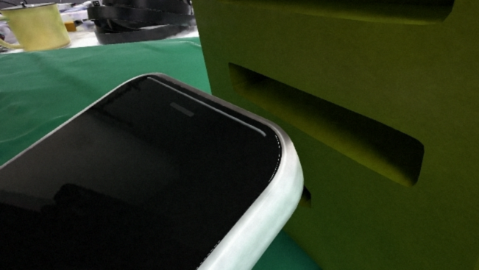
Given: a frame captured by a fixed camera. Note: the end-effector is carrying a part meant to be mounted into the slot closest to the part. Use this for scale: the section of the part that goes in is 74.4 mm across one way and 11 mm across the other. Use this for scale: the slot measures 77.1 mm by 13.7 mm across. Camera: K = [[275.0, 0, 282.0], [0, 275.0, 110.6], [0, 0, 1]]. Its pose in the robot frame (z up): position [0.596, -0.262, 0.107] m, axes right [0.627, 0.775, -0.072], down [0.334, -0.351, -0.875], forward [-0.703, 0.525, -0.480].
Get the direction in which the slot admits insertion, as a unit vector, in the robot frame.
[0.00, 1.00, 0.00]

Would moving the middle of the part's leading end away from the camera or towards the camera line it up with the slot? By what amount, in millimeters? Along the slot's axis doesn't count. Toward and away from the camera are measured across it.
Towards, 5 mm

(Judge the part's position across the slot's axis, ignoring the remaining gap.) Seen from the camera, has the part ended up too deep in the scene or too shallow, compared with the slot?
Too deep

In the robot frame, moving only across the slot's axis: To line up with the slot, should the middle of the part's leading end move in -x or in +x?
+x

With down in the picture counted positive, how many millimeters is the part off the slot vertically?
-10 mm

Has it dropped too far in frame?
No

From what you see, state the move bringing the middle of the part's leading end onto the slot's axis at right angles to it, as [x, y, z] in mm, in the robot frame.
[9.4, 0.0, -5.7]

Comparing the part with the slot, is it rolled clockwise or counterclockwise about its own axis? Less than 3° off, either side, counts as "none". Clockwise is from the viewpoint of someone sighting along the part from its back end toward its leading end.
none

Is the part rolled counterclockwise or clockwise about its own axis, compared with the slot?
Clockwise

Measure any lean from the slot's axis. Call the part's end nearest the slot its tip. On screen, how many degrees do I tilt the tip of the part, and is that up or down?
20°, down

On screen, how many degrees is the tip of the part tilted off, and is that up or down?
20°, up

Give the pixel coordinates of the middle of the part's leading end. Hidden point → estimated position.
[215, 103]

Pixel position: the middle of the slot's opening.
[293, 107]

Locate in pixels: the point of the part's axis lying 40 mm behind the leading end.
[76, 223]

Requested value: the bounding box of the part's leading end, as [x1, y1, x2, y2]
[158, 70, 299, 151]

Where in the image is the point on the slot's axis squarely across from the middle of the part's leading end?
[235, 134]

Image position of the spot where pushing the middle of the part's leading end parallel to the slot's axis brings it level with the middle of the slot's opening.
[273, 82]
